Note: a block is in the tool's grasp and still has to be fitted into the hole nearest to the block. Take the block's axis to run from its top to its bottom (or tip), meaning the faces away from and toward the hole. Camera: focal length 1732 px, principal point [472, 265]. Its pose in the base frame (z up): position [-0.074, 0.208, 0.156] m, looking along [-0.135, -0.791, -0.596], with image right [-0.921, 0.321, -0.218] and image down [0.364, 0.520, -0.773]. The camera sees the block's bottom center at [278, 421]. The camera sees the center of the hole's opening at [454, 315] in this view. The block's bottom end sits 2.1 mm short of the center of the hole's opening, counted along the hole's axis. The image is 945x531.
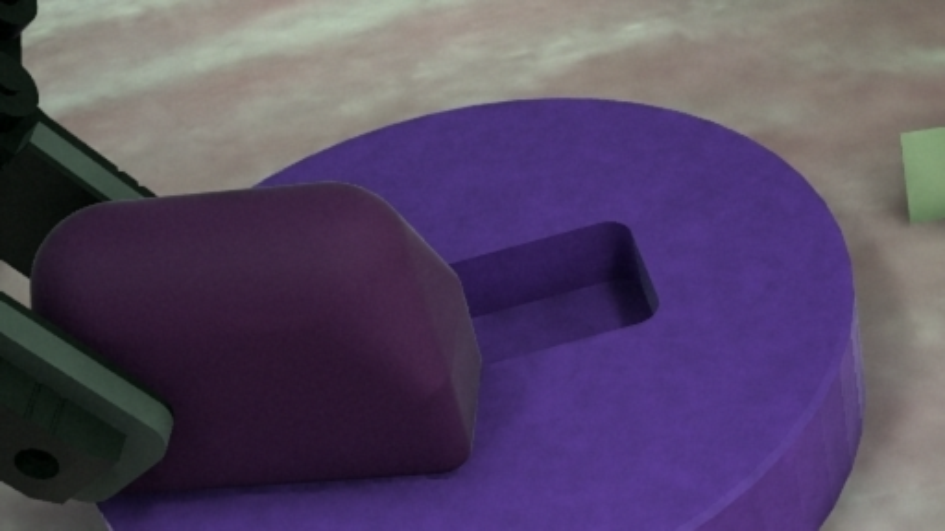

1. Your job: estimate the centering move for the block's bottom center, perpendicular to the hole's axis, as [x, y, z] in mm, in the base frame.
[-33.1, -11.1, 0.0]
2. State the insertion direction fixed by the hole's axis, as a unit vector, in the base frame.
[0.00, 0.00, -1.00]
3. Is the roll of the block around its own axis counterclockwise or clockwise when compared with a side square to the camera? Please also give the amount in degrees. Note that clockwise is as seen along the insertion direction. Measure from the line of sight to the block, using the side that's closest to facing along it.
Clockwise, 25 degrees
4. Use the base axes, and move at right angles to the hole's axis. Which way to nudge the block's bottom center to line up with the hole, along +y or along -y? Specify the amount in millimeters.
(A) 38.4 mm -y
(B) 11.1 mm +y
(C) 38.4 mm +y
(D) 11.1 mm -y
D
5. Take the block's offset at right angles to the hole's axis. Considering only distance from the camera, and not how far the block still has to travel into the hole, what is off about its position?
It is too close to the camera
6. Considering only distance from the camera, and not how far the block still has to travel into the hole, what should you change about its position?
Move it farther from the camera
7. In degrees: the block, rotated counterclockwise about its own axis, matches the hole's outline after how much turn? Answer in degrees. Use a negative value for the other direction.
+14
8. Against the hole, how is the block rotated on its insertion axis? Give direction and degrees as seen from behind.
Clockwise 14°
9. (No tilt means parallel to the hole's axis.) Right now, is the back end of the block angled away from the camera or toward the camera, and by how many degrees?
Toward the camera, 3 degrees
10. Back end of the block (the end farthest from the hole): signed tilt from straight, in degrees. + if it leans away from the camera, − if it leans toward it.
-3°
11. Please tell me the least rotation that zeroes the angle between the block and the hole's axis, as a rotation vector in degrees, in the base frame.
[3, 0, 0]
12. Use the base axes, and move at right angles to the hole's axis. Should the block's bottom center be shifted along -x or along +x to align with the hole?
-x
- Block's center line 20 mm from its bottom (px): [243, 329]
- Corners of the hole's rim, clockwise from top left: [259, 315], [625, 215], [665, 316], [269, 424]
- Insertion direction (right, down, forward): [0.22, 0.77, 0.60]
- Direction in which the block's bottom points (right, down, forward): [0.19, 0.74, 0.64]
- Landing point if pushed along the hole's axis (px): [282, 431]
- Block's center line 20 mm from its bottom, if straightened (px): [240, 325]
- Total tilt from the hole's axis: 3 degrees
